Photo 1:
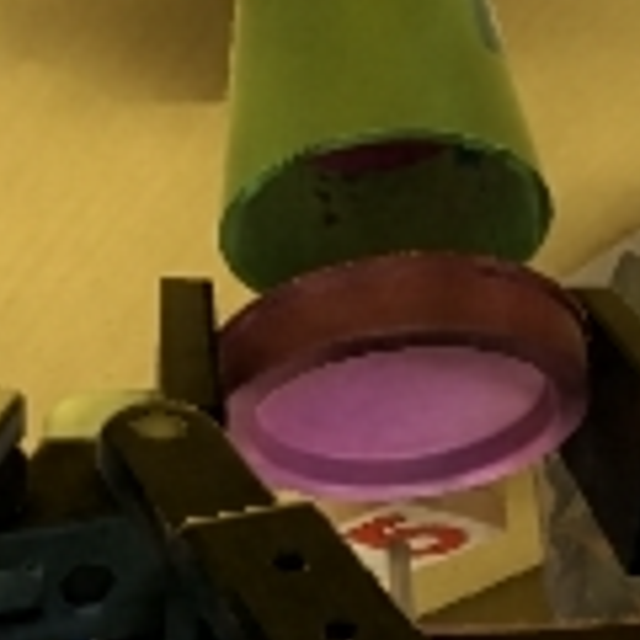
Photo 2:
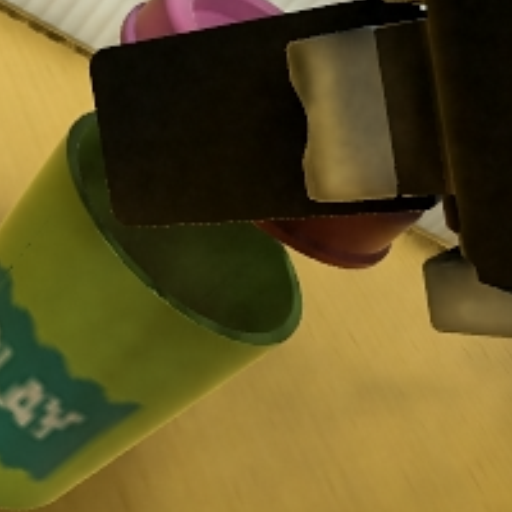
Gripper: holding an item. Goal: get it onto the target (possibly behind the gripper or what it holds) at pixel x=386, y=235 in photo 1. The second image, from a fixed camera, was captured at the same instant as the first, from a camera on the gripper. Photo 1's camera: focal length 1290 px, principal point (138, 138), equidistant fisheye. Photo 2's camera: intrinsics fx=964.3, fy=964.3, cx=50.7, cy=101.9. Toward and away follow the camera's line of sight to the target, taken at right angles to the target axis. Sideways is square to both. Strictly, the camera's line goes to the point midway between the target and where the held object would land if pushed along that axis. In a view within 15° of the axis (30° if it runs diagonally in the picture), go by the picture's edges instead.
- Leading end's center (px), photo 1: (397, 360)
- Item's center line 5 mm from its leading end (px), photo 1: (401, 395)
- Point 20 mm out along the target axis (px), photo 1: (400, 369)
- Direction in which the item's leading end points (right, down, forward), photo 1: [0.01, -0.77, 0.63]
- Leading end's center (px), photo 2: (255, 128)
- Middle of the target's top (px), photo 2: (188, 217)
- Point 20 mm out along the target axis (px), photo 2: (278, 127)
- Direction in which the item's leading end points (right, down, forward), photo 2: [-0.57, 0.67, 0.47]
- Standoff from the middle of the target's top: 18 mm
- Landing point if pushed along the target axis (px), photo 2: (178, 206)
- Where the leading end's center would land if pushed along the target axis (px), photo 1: (386, 244)
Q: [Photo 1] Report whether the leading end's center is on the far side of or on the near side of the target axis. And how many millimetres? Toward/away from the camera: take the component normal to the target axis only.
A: 2 mm to the far side
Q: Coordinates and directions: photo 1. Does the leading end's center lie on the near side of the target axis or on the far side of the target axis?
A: Far side
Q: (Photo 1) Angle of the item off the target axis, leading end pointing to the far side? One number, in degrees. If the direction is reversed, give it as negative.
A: +1
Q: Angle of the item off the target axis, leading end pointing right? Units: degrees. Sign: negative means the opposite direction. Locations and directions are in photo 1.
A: -1
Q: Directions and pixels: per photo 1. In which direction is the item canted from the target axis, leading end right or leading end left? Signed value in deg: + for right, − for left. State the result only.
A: -1
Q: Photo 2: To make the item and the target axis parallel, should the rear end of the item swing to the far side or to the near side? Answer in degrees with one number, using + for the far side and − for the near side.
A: +1
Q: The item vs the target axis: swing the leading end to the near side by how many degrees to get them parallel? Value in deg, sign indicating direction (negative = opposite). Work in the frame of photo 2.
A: +1
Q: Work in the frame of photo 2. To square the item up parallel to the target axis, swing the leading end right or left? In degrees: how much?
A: 1° right
